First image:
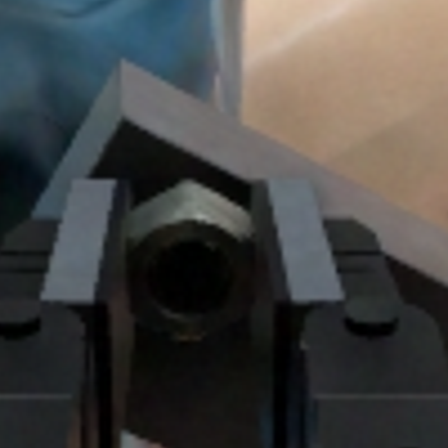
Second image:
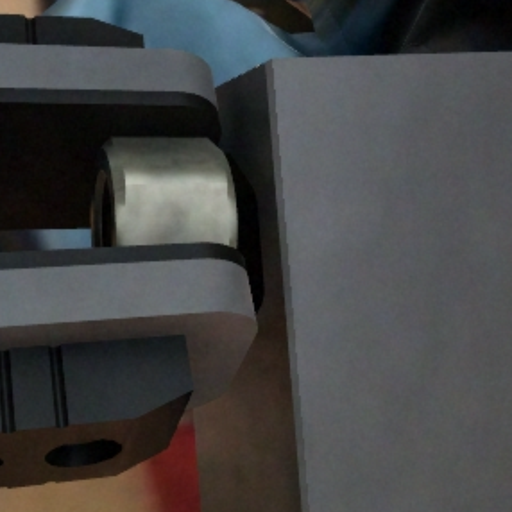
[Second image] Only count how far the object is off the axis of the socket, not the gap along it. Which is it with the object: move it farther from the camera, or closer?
Move it farther from the camera, 5.1 mm.
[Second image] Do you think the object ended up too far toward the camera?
Yes
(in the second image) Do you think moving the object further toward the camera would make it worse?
Yes
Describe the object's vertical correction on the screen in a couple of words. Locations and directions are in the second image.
Move it down
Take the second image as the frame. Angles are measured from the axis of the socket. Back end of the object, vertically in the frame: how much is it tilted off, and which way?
3°, up
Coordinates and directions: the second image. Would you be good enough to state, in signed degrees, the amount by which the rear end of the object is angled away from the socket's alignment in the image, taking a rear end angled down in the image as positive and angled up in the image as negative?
-3°
